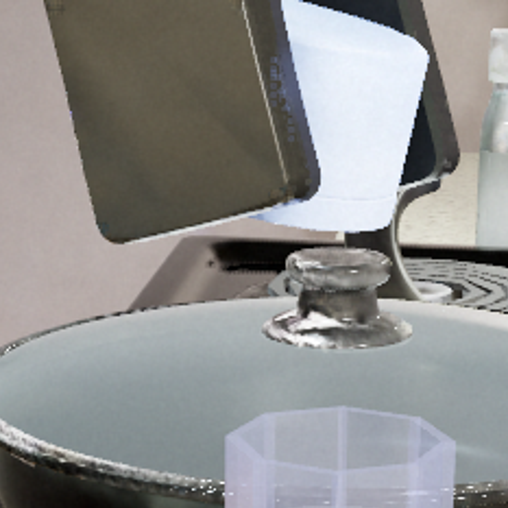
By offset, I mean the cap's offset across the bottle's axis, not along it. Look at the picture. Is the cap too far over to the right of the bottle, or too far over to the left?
left
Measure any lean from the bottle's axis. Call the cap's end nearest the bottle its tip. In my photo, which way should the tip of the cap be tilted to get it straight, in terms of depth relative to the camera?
Toward the camera
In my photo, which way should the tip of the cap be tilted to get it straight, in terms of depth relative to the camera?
Toward the camera
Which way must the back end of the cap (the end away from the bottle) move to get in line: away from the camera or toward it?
Away from the camera
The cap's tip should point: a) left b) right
b
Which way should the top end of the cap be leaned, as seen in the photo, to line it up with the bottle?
Left
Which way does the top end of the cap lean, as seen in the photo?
Right
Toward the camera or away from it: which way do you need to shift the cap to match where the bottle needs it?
Toward
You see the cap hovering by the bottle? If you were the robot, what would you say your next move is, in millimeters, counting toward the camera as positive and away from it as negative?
+2.6 mm
